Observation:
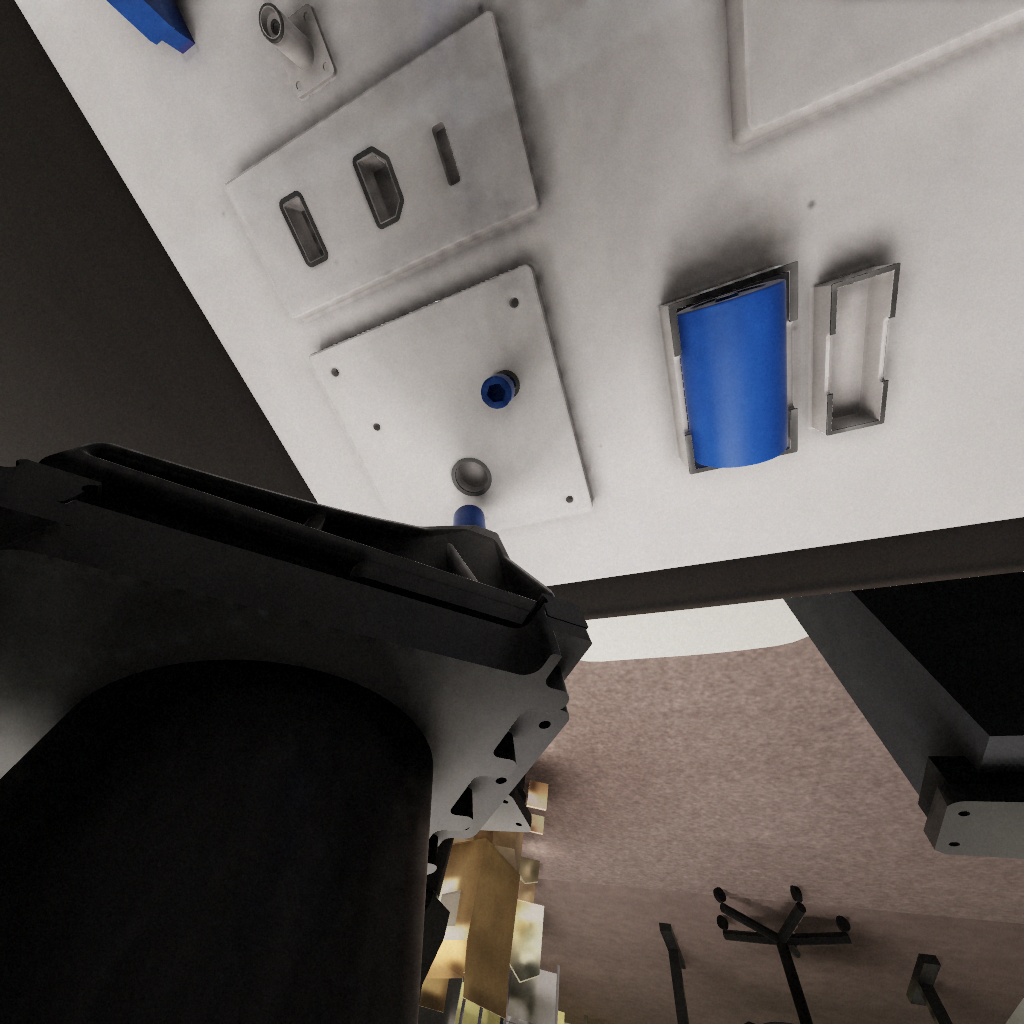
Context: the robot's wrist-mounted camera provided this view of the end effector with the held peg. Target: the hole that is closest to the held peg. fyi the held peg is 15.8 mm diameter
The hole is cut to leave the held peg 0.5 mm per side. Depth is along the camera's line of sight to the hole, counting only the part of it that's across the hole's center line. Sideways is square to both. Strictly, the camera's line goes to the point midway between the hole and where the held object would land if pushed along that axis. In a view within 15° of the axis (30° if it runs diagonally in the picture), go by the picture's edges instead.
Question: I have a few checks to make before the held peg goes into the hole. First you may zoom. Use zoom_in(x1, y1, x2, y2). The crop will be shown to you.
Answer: zoom_in(410, 420, 560, 570)
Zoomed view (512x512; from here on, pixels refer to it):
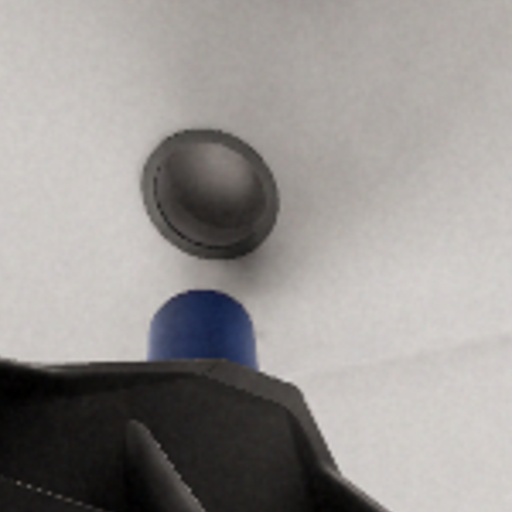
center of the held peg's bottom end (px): (201, 335)
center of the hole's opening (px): (209, 196)
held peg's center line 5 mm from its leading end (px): (202, 351)
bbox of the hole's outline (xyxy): [154, 142, 265, 248]
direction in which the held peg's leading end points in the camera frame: [-0.12, -0.44, 0.89]
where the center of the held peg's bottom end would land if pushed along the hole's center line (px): (219, 303)
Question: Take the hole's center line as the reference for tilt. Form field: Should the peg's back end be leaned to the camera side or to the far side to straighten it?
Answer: The back end should be leaned 10.6° to the far side.
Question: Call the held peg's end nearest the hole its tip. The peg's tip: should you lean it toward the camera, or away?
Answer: toward
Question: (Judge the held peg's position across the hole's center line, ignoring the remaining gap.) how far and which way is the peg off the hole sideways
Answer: 10.0 mm right
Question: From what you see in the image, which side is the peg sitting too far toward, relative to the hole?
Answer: The right
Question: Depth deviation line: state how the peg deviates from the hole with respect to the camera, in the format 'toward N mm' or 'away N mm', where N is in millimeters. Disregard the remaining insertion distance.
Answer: away 15.2 mm
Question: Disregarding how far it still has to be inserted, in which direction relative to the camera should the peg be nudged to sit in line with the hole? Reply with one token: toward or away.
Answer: toward
